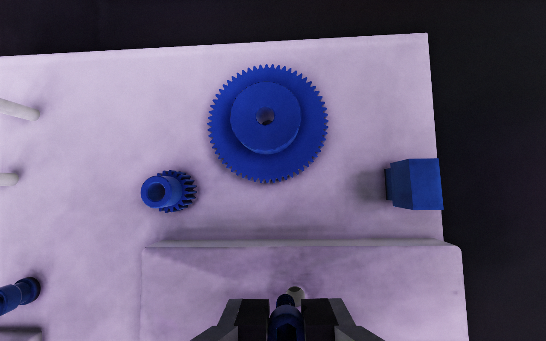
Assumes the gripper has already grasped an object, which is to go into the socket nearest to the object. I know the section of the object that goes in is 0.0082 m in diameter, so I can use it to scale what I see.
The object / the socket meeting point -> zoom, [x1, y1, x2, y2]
[230, 241, 330, 341]
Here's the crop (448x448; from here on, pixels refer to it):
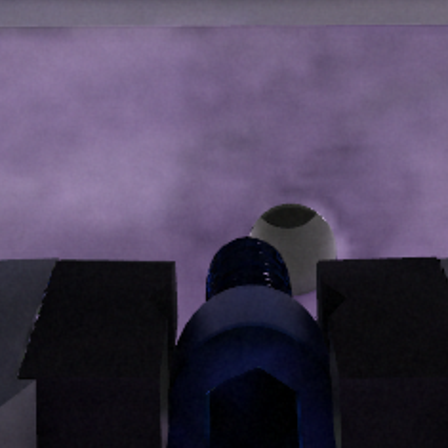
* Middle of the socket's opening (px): (292, 249)
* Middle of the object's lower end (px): (248, 280)
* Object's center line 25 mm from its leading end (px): (250, 413)
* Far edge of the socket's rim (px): (294, 295)
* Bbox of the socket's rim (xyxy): [248, 205, 335, 294]
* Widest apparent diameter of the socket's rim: 90 px
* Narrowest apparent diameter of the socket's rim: 85 px
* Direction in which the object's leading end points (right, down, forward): [0.05, 0.23, 0.97]
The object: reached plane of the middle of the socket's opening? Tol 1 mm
No
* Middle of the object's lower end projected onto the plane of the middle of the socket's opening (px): (247, 253)
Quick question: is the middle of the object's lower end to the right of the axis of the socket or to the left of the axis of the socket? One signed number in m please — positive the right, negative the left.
-0.0046
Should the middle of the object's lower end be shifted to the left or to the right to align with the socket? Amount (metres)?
Right, 0.0046 m
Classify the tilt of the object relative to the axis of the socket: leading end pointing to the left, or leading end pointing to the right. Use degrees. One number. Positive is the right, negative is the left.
-1
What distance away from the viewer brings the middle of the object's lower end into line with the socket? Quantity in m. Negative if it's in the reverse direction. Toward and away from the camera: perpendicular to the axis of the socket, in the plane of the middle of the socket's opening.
-0.0002
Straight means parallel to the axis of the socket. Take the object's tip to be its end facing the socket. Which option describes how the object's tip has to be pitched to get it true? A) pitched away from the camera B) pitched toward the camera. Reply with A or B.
B
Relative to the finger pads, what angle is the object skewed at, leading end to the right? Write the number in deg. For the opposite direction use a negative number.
0
